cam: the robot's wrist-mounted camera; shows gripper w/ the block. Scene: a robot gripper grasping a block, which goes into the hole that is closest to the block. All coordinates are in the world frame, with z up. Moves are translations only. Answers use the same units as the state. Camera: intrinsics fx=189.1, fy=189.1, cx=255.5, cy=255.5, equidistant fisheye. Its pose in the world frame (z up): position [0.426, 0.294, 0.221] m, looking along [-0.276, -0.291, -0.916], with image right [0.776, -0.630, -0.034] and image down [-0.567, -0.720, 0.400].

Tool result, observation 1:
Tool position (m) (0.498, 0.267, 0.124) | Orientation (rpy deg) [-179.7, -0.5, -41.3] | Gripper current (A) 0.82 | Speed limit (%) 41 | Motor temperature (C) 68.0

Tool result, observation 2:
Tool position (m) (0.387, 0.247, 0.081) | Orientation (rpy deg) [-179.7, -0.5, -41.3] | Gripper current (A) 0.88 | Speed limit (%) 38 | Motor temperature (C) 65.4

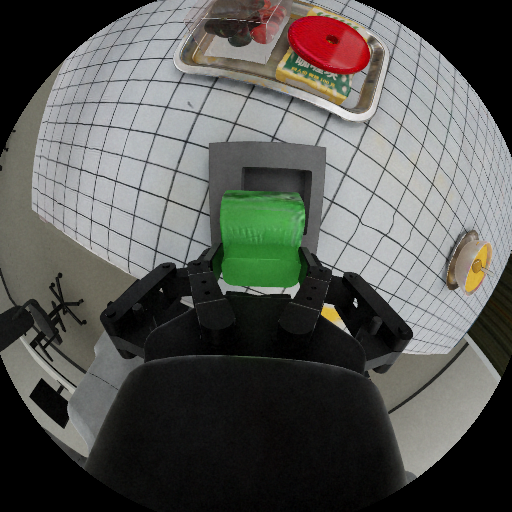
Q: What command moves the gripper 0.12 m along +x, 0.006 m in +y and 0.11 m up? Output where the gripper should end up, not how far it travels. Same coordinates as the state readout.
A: (0.507, 0.253, 0.191)
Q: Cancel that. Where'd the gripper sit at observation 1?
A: (0.498, 0.267, 0.124)
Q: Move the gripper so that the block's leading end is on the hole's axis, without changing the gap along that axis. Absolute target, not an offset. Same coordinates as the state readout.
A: (0.410, 0.252, 0.081)
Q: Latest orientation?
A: [-179.7, -0.5, -41.3]
